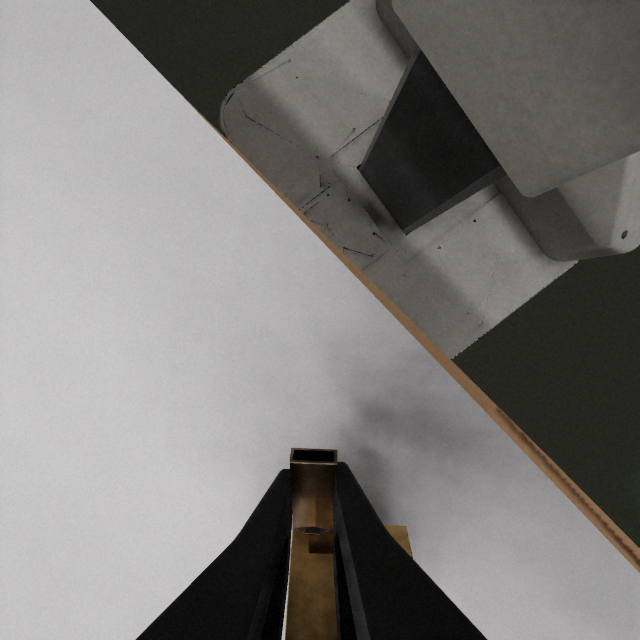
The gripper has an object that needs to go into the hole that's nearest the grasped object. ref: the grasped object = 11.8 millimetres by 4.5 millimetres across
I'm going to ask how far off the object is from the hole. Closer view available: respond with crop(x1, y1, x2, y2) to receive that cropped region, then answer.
crop(260, 370, 480, 590)
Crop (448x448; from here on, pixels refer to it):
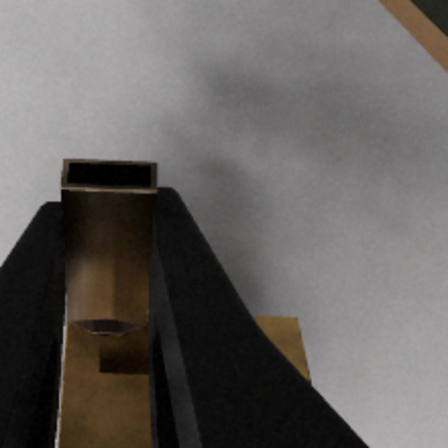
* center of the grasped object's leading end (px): (107, 321)
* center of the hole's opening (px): (143, 354)
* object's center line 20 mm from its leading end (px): (108, 250)
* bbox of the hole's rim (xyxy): [98, 334, 189, 375]
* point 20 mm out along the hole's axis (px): (149, 263)
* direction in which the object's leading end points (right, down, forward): [-0.02, 0.81, 0.59]
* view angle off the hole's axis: 33°
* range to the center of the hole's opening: 13.4 cm
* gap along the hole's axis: 2 mm
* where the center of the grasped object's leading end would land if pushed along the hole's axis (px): (107, 331)
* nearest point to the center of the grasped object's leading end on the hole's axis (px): (144, 344)

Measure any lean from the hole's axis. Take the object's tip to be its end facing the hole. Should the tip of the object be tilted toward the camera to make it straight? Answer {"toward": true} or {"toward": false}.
{"toward": true}

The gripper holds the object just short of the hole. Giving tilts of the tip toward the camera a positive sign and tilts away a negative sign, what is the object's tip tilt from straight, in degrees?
-9°

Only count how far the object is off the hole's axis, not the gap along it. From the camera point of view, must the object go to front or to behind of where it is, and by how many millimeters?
To front, 3 mm

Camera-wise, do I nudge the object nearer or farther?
nearer

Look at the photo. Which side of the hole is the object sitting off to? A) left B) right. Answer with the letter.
A

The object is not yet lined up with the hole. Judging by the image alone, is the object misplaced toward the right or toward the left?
Toward the left
